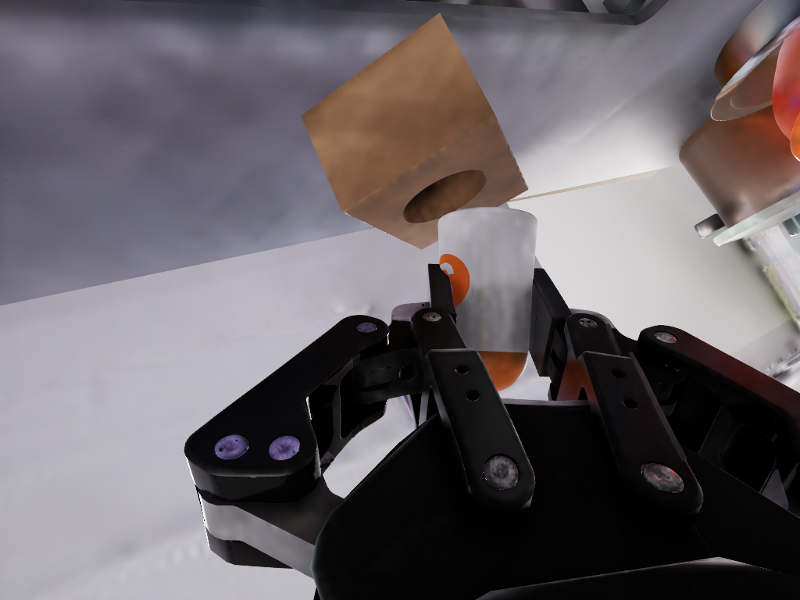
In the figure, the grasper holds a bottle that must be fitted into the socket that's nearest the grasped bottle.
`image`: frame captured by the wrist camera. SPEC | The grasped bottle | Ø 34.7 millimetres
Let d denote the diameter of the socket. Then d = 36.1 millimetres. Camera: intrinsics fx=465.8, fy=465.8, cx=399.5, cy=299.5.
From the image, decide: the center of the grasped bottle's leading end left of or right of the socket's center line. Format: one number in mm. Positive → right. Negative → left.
10.0

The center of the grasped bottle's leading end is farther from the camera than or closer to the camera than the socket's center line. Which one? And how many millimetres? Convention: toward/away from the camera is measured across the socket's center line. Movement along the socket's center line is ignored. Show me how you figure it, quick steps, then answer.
Leading end at [486, 221], socket at [444, 198]
Gap along the axis ≈ 20.3 mm
Pushed straight in, it lands at [462, 174]
Its miss has a component of 12.8 px closer to the camera
Scale that way ≈ 1.02 px/mm
Offset = 12.8 / 1.02 = 12.5 mm
Answer: closer, 12.5 mm

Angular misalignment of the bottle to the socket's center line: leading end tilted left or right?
right
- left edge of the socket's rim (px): [404, 219]
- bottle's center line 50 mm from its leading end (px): [484, 363]
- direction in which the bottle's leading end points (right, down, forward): [0.04, -0.99, 0.12]
